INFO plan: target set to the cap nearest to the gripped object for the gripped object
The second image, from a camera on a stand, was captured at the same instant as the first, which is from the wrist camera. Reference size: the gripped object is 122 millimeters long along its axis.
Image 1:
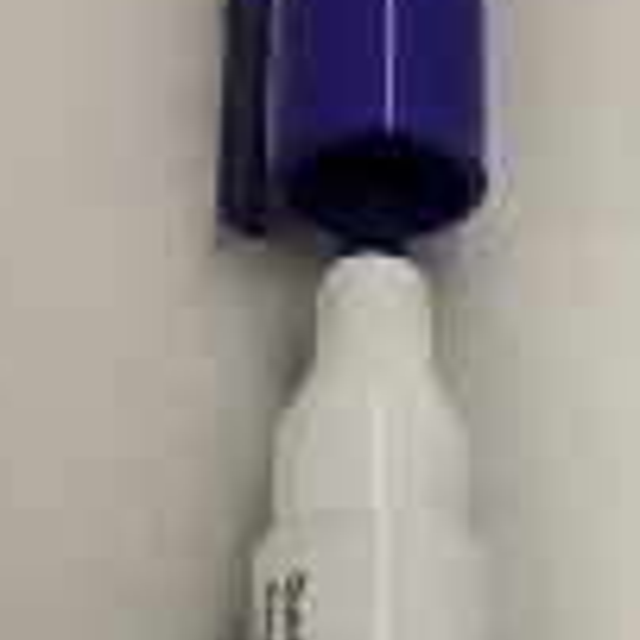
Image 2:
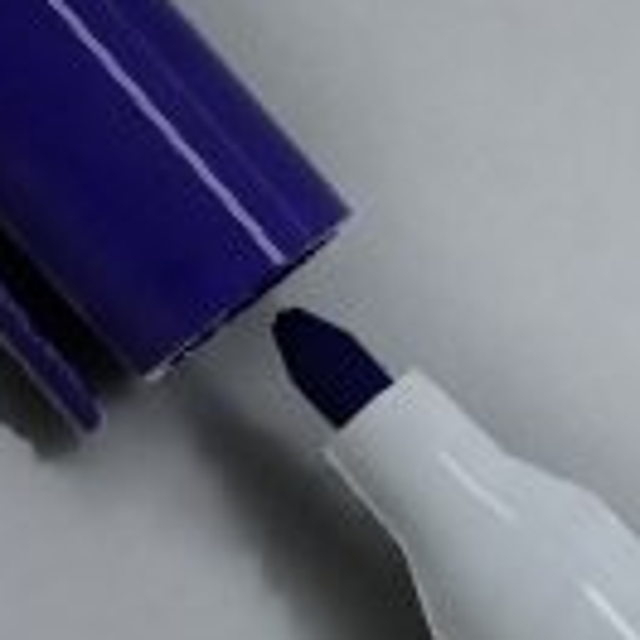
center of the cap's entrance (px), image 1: (377, 189)
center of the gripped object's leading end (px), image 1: (375, 193)
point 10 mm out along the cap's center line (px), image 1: (376, 316)
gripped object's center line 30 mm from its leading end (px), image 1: (369, 580)
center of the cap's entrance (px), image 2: (250, 300)
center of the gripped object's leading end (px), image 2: (278, 311)
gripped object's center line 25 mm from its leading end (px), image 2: (579, 635)
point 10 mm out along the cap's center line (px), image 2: (367, 434)
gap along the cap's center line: 1.5 mm
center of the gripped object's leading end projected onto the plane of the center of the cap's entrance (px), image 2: (260, 290)
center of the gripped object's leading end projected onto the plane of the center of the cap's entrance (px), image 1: (375, 173)
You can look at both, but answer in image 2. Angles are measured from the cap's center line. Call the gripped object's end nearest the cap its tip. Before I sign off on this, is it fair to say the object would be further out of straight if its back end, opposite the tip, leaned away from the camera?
No
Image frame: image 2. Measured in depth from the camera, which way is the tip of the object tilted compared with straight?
Away from the camera
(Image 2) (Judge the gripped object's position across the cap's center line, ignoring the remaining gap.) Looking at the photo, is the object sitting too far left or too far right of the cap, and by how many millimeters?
Too far right, 0.8 mm
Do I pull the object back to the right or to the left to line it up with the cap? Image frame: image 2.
left
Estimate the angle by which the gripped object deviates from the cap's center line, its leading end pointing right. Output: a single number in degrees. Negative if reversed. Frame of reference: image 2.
-2.1
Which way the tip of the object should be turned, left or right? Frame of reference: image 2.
It should be turned to the right.
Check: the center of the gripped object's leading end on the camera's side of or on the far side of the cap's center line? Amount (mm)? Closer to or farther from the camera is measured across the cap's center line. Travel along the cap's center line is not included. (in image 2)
camera's side, 1.8 mm
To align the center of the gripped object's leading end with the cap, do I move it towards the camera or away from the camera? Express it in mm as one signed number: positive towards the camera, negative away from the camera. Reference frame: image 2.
-1.8
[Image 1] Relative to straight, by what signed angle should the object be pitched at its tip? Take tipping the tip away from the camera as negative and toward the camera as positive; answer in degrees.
+5.1°
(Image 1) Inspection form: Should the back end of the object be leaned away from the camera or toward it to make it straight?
The back end should be leaned 5.1° away from the camera.
